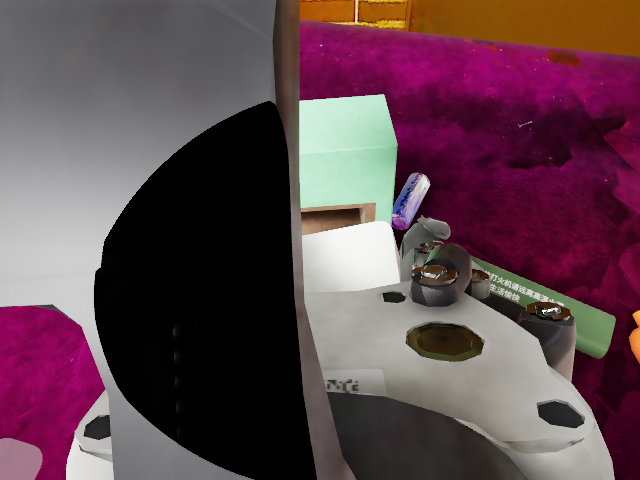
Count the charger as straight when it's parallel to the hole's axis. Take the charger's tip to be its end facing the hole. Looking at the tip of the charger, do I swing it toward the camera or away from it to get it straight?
Away

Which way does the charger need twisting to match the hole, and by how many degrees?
Clockwise, 13.0°

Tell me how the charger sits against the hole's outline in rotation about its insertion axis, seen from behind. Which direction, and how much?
Counterclockwise, 13.0 degrees

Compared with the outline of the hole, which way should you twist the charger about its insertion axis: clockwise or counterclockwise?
Twist it clockwise.

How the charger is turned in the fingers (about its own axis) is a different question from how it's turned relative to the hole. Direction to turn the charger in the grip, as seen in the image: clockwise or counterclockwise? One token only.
clockwise

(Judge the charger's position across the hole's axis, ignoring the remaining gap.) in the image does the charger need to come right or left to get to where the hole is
left

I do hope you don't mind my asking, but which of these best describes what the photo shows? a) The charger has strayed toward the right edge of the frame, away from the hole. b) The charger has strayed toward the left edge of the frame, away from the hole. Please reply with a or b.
a

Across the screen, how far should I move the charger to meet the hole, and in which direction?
10.6 mm to the left

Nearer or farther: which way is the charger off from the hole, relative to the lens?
Nearer
